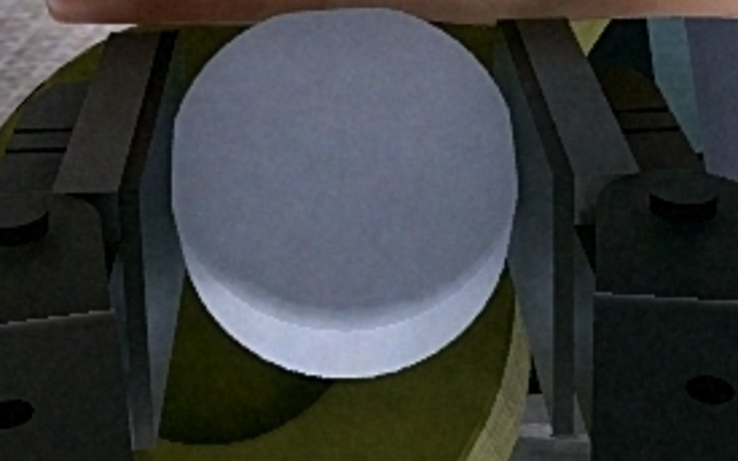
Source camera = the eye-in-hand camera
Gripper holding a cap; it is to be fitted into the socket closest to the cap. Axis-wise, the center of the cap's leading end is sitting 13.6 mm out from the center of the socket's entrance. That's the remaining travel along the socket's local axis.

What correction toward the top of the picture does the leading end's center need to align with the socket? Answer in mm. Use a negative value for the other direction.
-2
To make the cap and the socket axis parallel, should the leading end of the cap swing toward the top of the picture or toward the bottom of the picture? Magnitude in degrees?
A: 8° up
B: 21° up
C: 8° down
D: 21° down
A
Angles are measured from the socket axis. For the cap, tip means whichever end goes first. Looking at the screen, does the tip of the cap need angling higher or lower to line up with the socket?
Higher
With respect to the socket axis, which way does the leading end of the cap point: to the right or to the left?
left
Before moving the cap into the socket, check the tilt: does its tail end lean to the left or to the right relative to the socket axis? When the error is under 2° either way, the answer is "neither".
right
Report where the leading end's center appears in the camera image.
x=345, y=218
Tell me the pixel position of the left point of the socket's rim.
x=64, y=284
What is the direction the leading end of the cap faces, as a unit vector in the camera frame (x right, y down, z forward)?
[0.02, 0.61, 0.79]
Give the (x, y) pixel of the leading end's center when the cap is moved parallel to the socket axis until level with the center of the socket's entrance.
x=363, y=252
